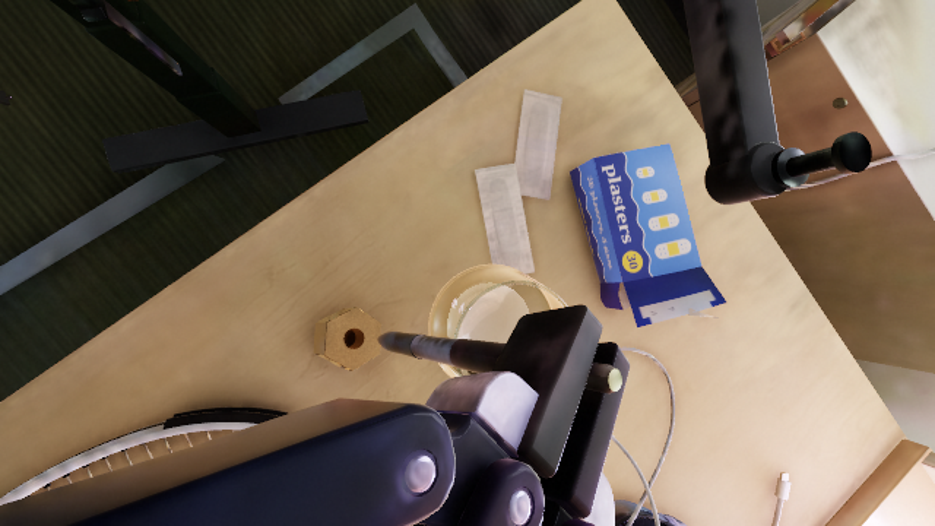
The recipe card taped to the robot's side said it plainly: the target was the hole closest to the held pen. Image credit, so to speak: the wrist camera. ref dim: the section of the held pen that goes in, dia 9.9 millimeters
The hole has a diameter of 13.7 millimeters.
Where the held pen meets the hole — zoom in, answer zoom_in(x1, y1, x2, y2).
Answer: zoom_in(290, 270, 440, 420)
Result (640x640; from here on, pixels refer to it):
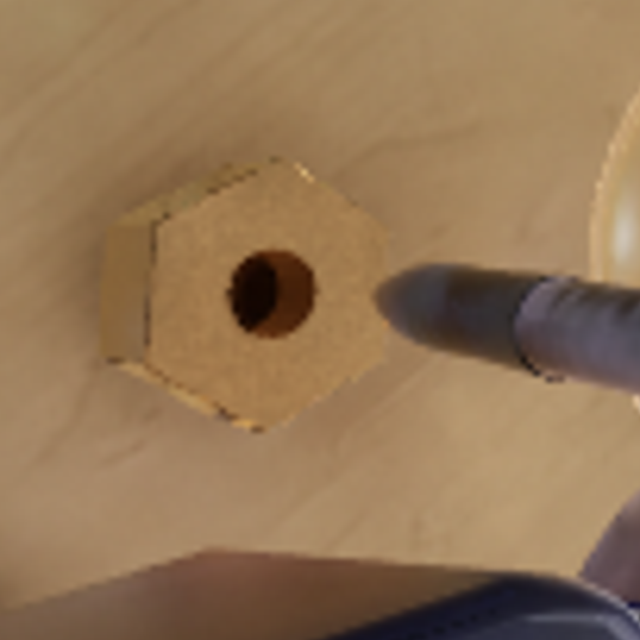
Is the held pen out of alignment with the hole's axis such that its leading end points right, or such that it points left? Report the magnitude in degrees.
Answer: left, 2°
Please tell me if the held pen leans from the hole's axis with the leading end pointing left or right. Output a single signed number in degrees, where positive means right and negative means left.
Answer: -2
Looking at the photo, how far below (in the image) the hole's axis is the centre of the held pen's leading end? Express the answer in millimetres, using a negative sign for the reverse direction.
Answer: -0.8
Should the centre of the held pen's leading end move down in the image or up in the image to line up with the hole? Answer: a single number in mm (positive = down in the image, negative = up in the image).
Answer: 0.8
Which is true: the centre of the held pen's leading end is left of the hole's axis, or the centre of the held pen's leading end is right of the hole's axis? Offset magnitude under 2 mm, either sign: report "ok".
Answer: left
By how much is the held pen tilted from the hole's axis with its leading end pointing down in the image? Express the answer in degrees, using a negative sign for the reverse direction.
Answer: -2
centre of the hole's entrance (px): [273, 293]
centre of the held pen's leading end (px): [376, 295]
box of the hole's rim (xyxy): [228, 249, 316, 338]
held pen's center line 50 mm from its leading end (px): [558, 326]
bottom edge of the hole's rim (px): [270, 338]
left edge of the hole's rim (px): [227, 293]
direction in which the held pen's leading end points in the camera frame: [-0.54, 0.11, 0.83]
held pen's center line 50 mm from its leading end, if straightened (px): [541, 304]
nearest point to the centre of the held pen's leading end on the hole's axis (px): [406, 301]
